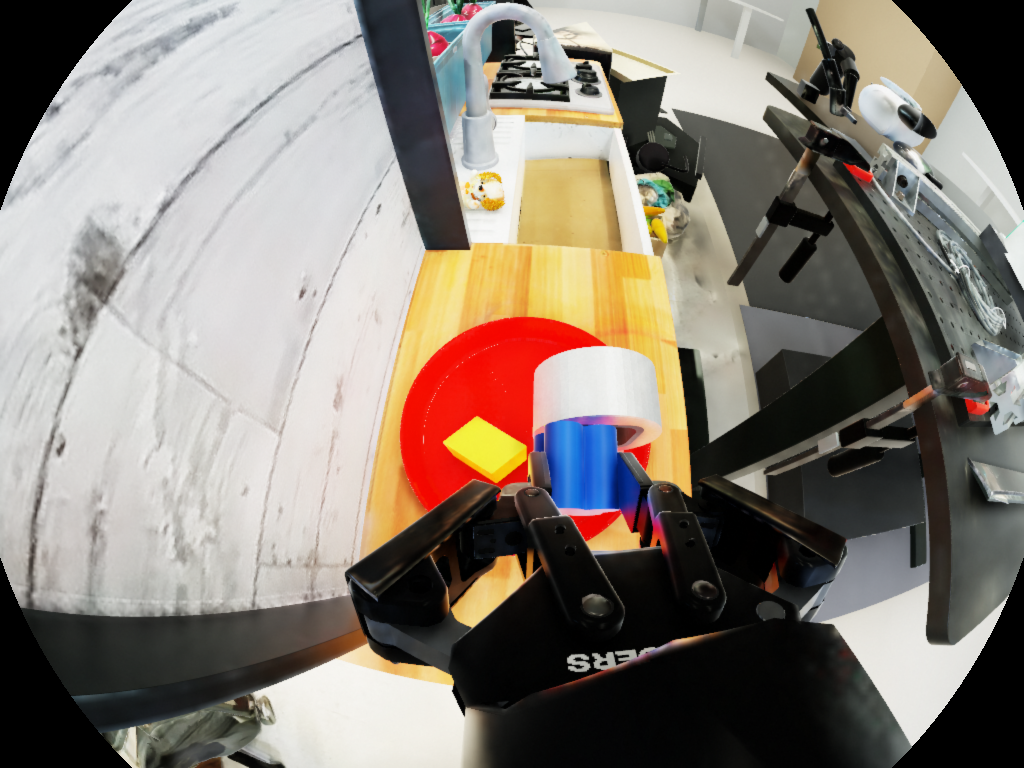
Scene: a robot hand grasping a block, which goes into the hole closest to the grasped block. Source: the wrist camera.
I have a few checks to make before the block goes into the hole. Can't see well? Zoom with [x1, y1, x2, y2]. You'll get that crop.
[490, 320, 730, 560]
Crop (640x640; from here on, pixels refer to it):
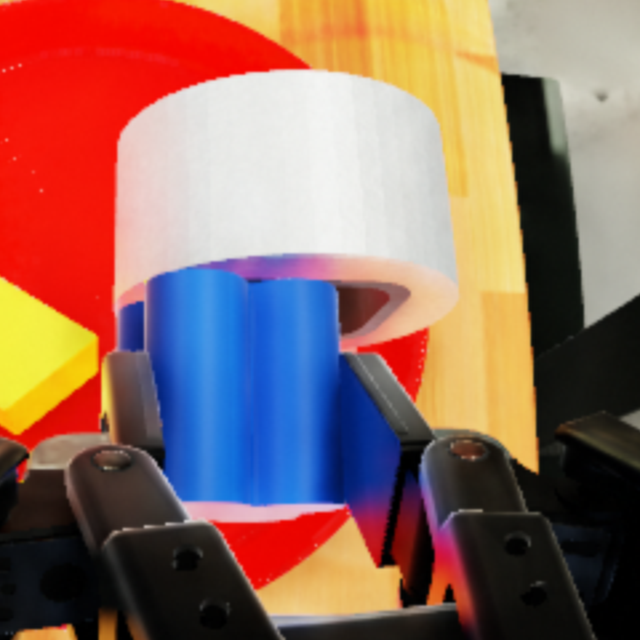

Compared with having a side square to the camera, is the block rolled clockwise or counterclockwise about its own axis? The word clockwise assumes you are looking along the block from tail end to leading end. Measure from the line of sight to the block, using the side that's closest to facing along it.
clockwise

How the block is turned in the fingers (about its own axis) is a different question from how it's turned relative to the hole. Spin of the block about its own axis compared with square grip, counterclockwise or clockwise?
clockwise

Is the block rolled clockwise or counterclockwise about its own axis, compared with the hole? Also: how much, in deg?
clockwise, 12.8°

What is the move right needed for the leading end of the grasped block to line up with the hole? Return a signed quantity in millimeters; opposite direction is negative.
12

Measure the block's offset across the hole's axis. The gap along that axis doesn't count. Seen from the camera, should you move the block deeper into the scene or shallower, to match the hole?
Deeper

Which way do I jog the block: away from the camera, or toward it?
away

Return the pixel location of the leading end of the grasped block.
(224, 303)

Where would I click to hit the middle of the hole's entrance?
(287, 314)

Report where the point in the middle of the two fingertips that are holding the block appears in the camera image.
(238, 399)

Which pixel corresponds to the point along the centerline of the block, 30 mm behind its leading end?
(226, 463)

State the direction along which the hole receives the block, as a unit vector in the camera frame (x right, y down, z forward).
[0.04, -0.91, 0.41]

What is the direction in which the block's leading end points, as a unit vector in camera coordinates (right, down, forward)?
[0.04, -0.91, 0.42]

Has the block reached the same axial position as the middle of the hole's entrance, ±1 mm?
no

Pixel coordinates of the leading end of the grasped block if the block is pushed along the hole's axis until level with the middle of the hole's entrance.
(224, 278)
